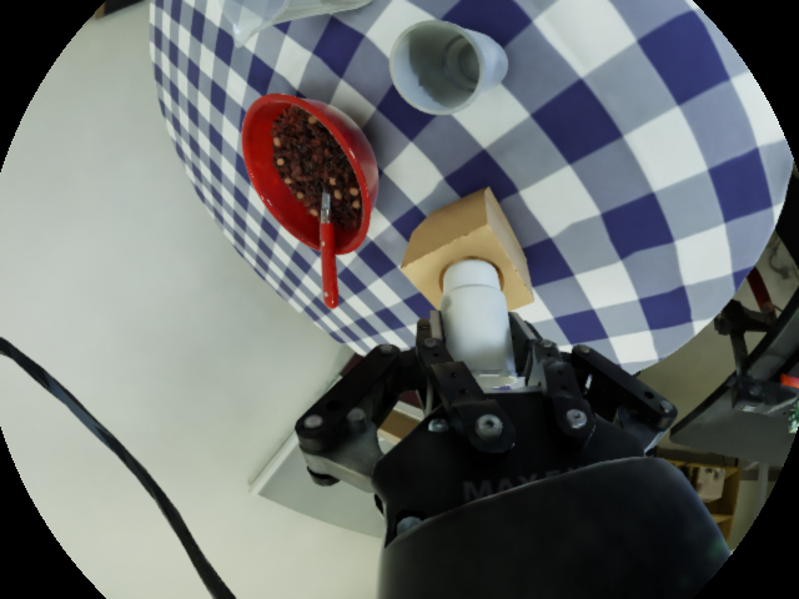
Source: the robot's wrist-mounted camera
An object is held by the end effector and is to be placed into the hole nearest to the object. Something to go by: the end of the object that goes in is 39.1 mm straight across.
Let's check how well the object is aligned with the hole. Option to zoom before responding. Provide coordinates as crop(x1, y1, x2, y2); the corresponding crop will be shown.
crop(360, 150, 600, 390)
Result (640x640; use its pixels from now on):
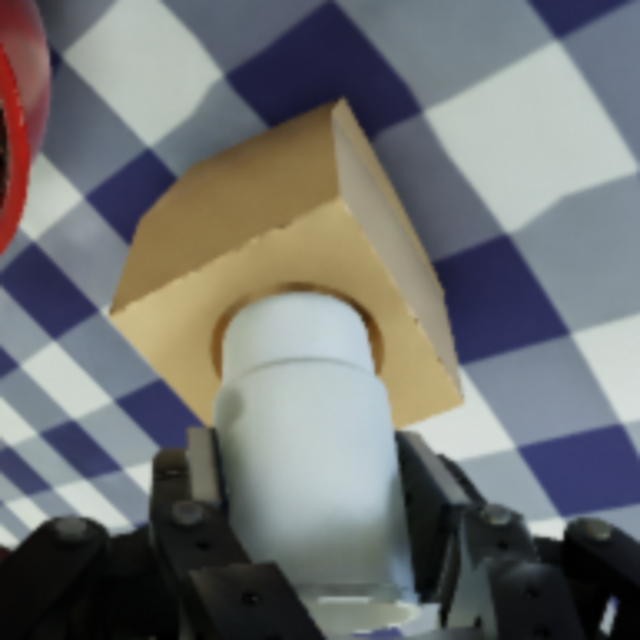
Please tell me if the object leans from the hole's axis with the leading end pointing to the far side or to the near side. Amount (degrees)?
Near side, 20 degrees
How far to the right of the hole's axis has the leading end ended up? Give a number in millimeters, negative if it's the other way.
-1.1
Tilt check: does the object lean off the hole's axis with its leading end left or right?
Left
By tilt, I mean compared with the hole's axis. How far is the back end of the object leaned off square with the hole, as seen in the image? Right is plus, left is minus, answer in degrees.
6°
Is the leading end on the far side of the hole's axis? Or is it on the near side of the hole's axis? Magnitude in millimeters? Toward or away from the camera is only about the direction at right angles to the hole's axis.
Near side, 15.1 mm
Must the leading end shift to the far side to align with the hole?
Yes
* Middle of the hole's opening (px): (297, 354)
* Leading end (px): (293, 322)
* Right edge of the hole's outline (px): (384, 358)
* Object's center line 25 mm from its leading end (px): (301, 420)
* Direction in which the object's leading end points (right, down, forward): [0.05, -0.90, 0.44]
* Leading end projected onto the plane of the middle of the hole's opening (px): (294, 306)
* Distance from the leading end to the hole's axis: 15.1 mm
